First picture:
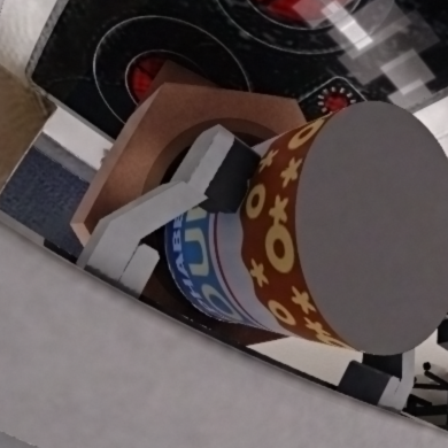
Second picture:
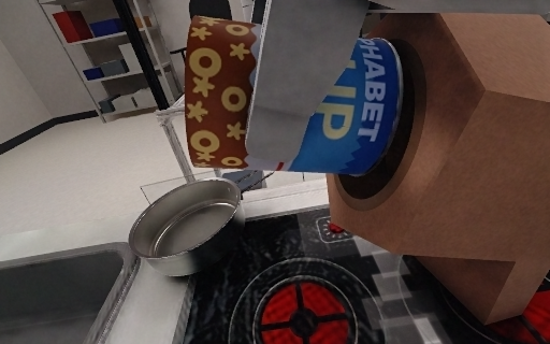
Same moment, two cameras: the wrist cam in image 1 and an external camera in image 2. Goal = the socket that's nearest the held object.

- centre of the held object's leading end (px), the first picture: x=242, y=240
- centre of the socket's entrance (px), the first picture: x=238, y=218
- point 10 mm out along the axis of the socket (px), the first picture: x=250, y=217
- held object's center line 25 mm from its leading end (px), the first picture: x=277, y=237
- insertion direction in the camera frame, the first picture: [-0.55, 0.03, 0.83]
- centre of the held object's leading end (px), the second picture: x=361, y=111
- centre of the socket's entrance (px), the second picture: x=364, y=129
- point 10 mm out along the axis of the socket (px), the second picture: x=346, y=126
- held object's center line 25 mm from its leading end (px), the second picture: x=313, y=107
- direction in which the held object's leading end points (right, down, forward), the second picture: [0.99, 0.04, 0.16]
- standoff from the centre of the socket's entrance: 3 mm
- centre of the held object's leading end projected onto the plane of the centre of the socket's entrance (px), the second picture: x=366, y=112
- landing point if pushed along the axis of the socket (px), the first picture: x=239, y=239
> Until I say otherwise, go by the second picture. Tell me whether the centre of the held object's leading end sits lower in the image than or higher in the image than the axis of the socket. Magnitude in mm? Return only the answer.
8 mm higher
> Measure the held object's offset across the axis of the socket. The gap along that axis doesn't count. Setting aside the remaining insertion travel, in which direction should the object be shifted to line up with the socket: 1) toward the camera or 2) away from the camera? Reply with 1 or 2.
1
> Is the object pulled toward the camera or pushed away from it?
pushed
